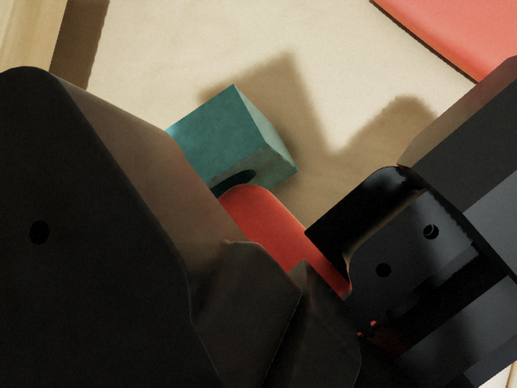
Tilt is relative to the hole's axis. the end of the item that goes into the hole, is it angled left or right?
left

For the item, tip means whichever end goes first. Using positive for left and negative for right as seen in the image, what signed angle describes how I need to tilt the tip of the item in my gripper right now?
-9°

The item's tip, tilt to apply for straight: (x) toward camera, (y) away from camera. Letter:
x

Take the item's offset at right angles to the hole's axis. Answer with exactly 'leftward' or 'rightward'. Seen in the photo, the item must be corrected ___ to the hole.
leftward
